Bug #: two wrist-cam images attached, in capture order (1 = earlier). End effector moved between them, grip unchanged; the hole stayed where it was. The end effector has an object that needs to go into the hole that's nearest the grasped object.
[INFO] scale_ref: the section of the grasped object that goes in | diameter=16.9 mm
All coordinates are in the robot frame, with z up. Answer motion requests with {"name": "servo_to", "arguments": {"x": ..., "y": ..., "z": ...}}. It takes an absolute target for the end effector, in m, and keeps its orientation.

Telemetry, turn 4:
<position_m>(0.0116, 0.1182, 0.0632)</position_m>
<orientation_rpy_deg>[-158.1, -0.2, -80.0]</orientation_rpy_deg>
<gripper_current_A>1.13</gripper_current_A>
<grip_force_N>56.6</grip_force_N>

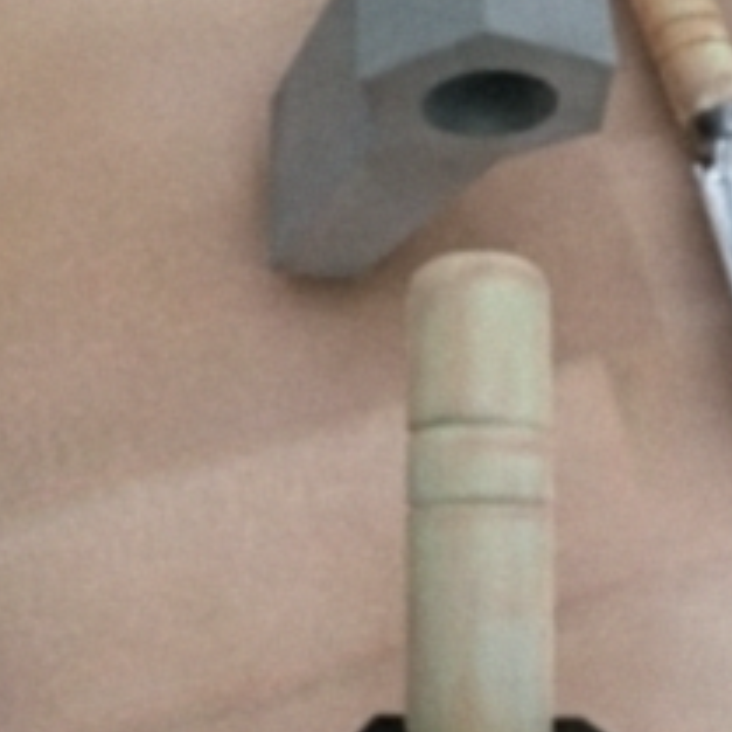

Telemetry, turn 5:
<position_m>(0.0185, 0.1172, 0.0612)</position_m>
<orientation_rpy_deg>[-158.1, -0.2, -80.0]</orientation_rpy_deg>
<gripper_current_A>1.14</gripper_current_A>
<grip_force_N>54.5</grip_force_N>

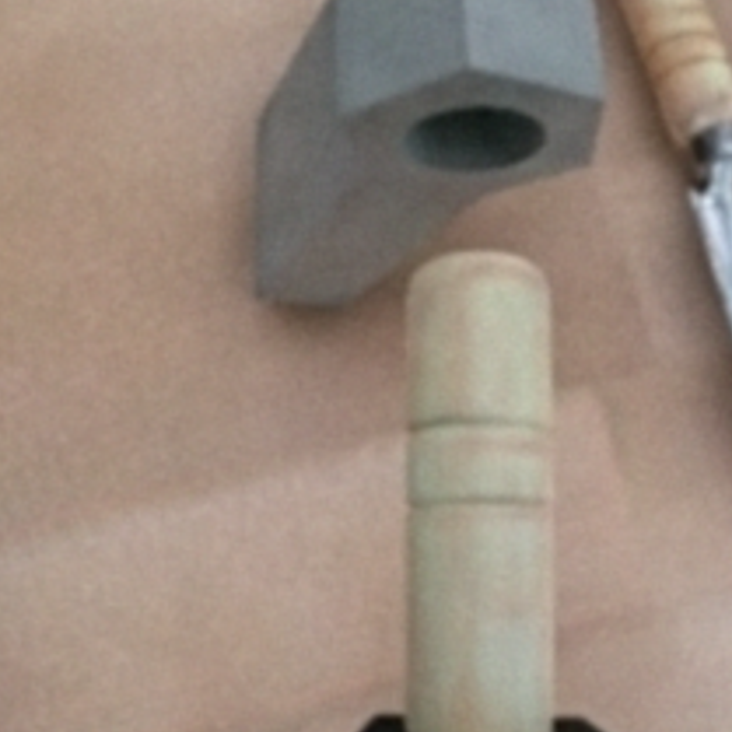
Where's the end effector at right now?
(0.0185, 0.1172, 0.0612)
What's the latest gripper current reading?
1.14 A
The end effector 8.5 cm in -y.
{"name": "servo_to", "arguments": {"x": 0.0185, "y": 0.0322, "z": 0.0612}}
